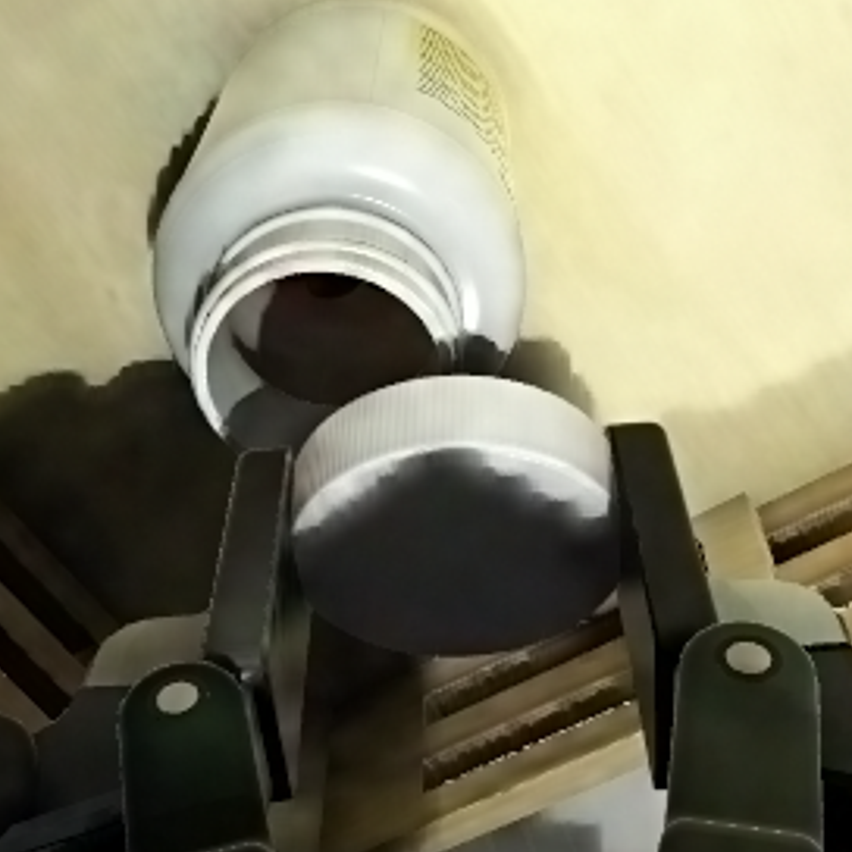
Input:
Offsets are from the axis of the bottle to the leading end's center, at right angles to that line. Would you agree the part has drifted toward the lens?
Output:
No
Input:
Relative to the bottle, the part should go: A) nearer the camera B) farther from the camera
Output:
A
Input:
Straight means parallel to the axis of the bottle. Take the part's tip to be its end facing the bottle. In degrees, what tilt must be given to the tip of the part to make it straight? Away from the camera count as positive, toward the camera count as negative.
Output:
+14.4°
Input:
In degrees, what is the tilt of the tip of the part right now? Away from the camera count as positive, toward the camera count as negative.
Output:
-14.4°
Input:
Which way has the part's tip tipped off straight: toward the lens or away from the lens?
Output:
Toward the lens, by 14.4°.
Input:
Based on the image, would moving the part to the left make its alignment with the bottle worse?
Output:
No
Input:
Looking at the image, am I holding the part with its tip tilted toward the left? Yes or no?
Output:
Yes
